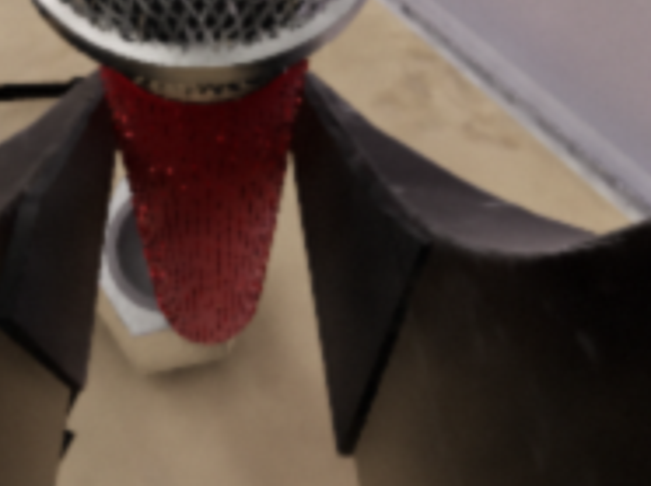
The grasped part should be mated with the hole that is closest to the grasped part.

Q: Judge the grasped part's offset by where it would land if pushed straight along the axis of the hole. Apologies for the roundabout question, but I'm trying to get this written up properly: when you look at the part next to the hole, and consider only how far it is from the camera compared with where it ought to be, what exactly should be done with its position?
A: Move it farther from the camera
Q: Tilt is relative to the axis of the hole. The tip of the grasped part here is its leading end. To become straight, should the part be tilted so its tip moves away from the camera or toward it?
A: It should be tilted so its tip moves toward the camera.
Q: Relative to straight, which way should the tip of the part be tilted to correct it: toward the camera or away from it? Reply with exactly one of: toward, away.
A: toward
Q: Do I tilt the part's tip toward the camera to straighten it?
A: Yes.
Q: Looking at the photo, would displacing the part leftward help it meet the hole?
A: Yes
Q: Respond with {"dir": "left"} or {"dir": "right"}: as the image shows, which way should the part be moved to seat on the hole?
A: {"dir": "left"}
